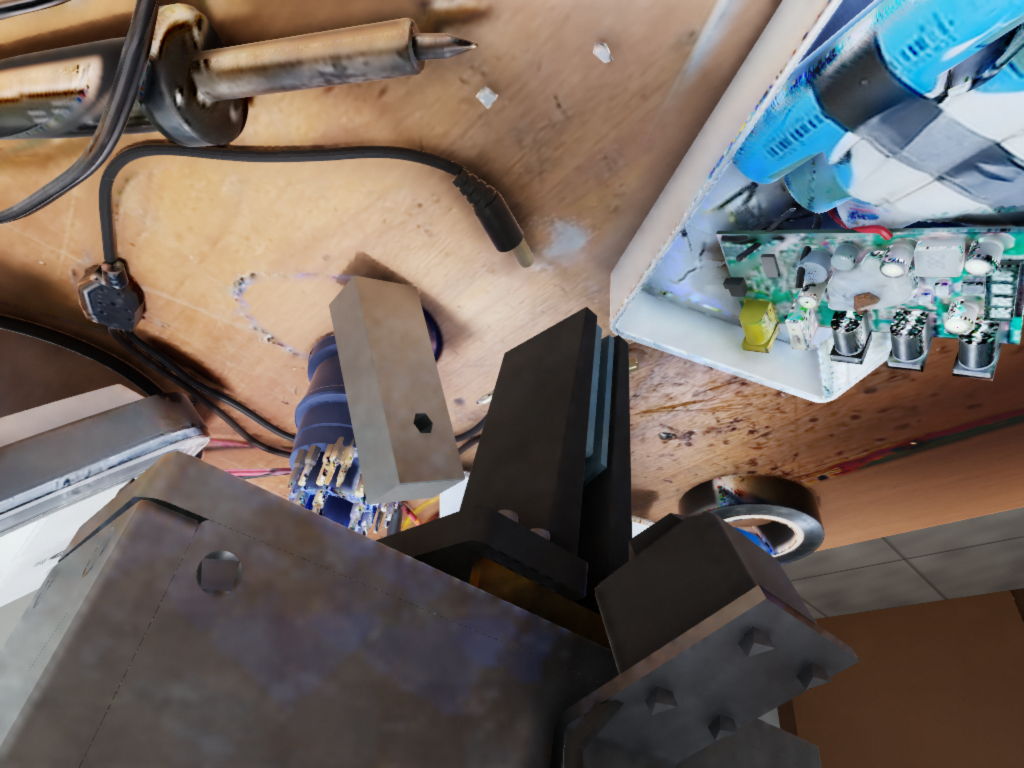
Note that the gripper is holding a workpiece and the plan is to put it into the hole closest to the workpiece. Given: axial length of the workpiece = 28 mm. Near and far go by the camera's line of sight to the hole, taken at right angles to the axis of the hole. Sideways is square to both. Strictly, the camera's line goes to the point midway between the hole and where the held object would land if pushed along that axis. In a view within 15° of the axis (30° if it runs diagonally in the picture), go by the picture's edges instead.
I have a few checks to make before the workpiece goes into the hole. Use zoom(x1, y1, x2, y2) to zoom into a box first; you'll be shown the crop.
zoom(390, 360, 500, 470)
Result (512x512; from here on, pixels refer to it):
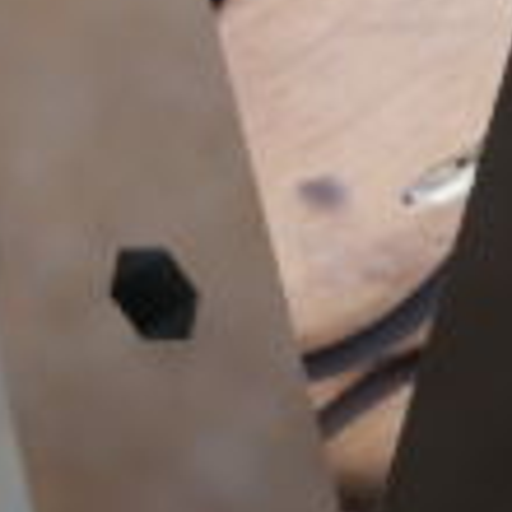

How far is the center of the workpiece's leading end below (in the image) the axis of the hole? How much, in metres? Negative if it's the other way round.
0.0047

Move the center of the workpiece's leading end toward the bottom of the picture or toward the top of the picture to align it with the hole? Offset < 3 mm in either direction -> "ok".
up

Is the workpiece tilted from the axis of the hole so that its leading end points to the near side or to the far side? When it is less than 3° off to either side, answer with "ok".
ok

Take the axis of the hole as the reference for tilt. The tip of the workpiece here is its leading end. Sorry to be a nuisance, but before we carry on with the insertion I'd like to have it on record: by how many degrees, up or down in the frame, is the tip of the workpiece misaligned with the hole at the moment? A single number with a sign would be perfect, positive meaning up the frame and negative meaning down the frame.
+5°

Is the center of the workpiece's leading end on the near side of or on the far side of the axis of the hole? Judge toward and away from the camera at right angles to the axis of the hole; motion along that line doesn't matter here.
far side

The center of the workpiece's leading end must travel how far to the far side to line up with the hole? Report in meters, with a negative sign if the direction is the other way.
-0.0035
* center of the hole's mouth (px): (154, 294)
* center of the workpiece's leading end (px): (405, 202)
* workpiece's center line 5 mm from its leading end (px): (455, 176)
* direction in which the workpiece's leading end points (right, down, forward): [-0.68, 0.35, 0.64]
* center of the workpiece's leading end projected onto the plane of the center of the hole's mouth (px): (224, 327)
